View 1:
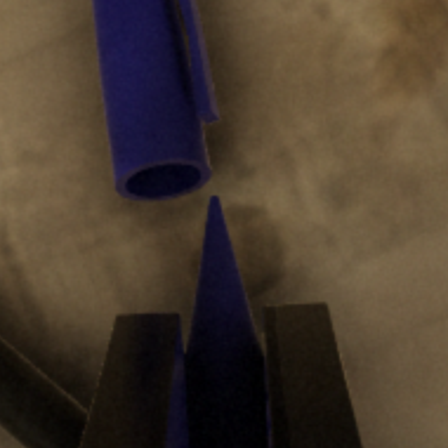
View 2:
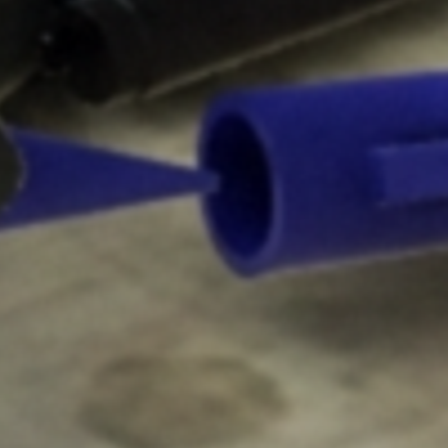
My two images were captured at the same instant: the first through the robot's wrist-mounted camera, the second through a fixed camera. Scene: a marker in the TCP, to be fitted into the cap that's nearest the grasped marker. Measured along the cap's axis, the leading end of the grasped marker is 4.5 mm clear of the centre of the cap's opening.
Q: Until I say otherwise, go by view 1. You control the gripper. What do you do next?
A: Tilt the marker's rear end 7° to the right and 5° away from the viewer, pivoting on its leading end. Move the marker 6 mm to the left and 3 mm away from the viewer. Then guide it straight in.
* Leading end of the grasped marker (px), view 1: (214, 196)
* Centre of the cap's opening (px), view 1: (163, 181)
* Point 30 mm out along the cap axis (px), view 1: (205, 425)
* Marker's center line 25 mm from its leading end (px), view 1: (226, 407)
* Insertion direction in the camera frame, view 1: [-0.16, -0.94, 0.30]
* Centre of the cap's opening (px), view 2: (238, 186)
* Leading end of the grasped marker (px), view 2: (218, 182)
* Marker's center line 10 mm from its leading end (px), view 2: (57, 180)
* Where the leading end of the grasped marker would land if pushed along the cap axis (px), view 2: (284, 173)
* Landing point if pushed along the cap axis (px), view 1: (207, 162)

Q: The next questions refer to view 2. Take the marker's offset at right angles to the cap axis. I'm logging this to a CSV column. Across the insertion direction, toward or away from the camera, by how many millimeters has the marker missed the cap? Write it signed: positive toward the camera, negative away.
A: 6

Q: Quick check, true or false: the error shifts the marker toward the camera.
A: True

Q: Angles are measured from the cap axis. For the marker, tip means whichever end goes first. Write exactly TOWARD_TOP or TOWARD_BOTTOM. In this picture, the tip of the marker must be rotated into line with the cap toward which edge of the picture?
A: TOWARD_TOP

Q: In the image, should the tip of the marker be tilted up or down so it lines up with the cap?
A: up
